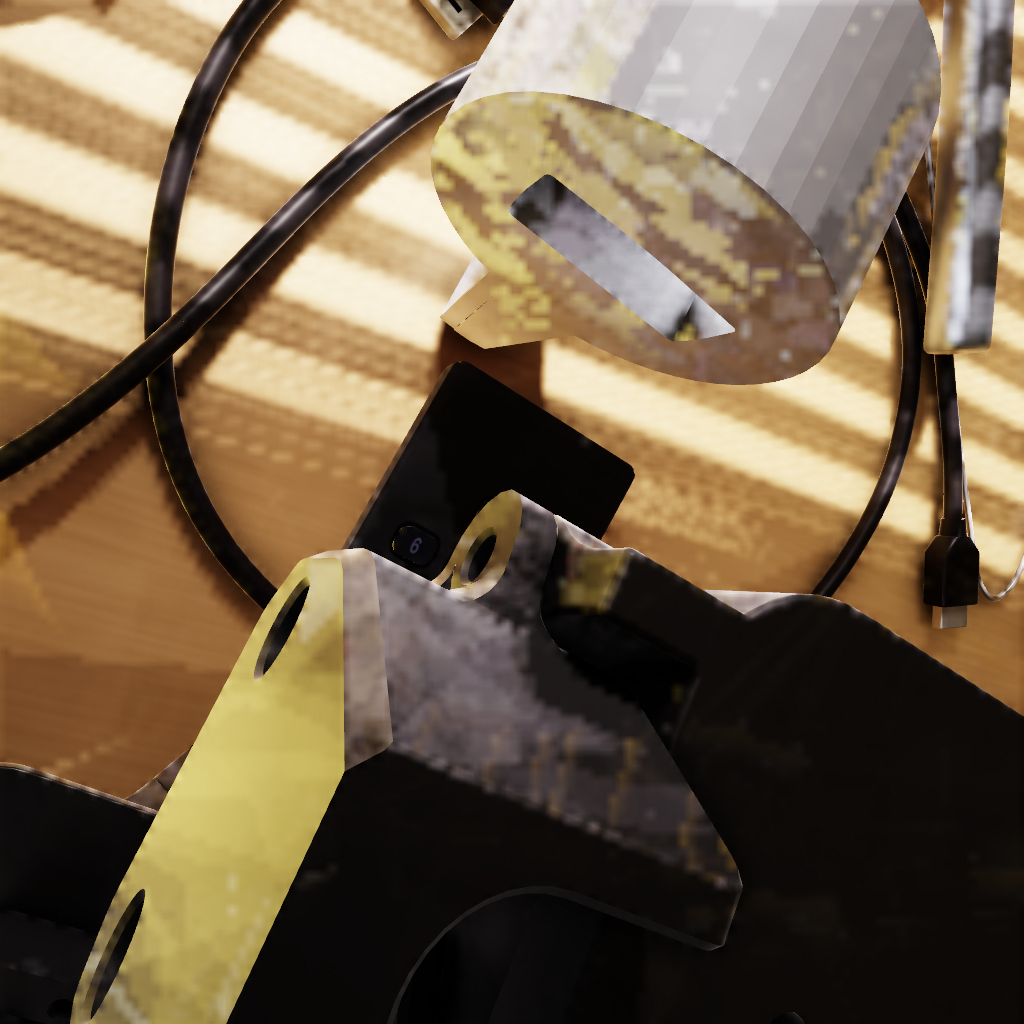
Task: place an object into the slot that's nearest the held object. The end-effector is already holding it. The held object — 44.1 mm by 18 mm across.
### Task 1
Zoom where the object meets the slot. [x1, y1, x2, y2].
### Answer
[360, 80, 870, 590]
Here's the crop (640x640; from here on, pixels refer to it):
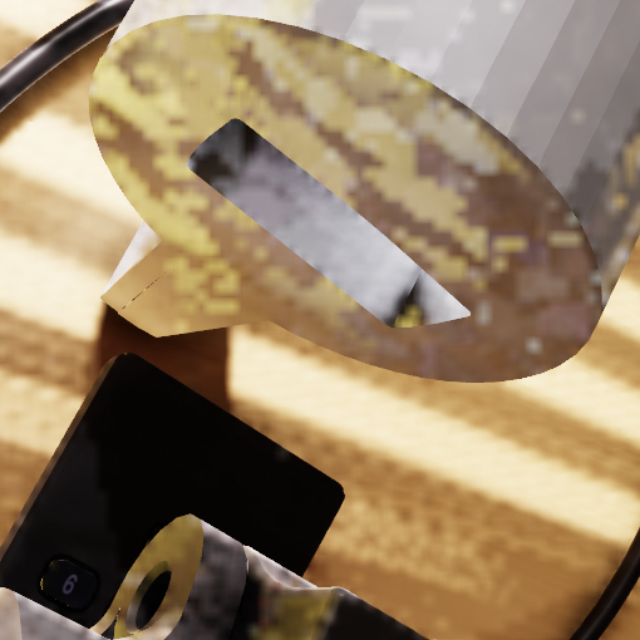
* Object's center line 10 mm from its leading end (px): (197, 474)
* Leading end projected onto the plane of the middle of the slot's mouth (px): (302, 279)
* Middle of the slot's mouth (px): (327, 236)
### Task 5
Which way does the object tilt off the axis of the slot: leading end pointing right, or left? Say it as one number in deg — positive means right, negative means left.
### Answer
+1.2
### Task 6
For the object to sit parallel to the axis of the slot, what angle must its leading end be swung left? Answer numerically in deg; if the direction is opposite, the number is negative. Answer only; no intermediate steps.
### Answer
+1.2
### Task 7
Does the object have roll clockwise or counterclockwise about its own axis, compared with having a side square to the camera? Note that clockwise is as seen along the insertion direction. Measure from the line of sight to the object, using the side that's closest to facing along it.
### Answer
Clockwise
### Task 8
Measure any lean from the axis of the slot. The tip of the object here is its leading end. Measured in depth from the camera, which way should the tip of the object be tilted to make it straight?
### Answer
Away from the camera
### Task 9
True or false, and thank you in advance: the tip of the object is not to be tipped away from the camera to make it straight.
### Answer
False
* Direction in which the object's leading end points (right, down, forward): [0.48, -0.87, 0.07]
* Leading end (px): (226, 421)
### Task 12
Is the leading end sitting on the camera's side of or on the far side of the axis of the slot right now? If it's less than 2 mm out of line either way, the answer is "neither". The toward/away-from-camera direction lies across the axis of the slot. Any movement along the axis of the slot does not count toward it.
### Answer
Far side
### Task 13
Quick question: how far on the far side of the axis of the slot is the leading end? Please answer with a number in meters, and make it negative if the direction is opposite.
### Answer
+0.0172
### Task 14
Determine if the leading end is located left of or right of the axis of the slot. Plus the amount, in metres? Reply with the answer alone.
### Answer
0.0003 m left
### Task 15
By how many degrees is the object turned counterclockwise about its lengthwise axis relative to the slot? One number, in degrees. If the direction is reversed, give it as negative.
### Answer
+5.8
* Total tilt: 4.9°
